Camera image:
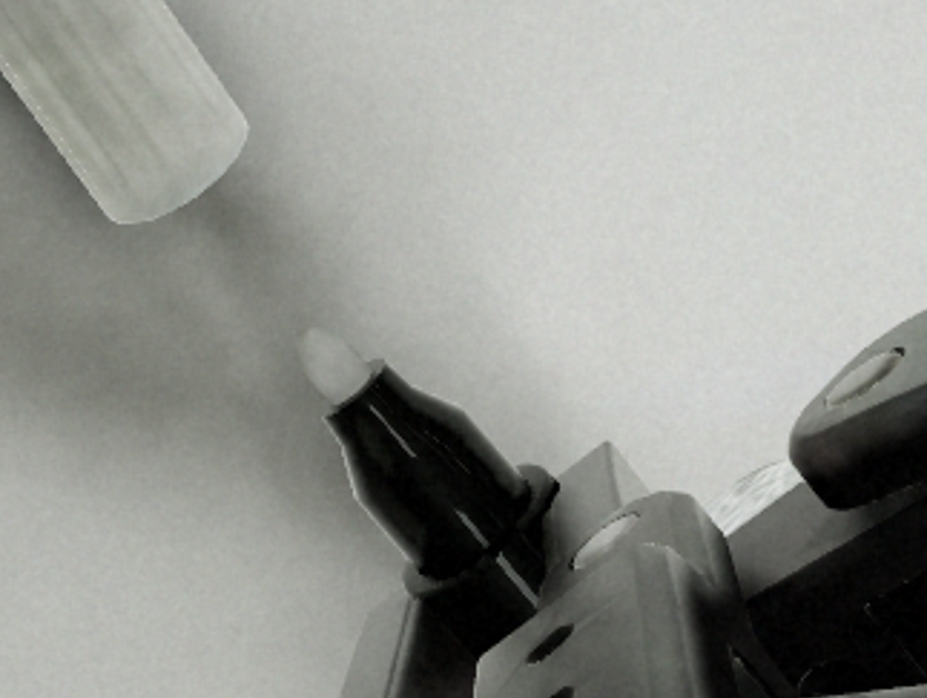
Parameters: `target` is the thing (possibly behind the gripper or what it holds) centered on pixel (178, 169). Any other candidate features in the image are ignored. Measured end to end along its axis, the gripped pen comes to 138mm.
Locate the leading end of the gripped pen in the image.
(302,330)
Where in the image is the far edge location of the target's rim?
(161,146)
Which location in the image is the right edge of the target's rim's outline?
(238,126)
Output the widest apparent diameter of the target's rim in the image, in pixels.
146
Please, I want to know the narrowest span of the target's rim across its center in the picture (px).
58
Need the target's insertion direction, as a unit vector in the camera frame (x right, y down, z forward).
[-0.52, -0.74, -0.43]
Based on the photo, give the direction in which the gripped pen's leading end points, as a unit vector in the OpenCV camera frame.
[-0.64, -0.74, -0.18]
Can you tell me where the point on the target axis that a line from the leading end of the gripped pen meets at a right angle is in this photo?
(262,287)
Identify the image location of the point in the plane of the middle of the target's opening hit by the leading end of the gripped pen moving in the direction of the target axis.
(215,207)
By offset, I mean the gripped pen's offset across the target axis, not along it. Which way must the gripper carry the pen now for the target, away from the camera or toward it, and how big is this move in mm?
Away from the camera, 10 mm.
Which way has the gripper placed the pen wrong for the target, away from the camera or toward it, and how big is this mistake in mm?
Toward the camera, 10 mm.
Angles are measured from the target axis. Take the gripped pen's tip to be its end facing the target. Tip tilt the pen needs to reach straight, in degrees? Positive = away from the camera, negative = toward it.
-15°
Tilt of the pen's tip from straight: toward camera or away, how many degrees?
Away, 15°
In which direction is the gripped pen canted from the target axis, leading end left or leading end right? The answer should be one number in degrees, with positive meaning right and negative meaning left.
-5
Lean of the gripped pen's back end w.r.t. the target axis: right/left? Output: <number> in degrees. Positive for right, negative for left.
5
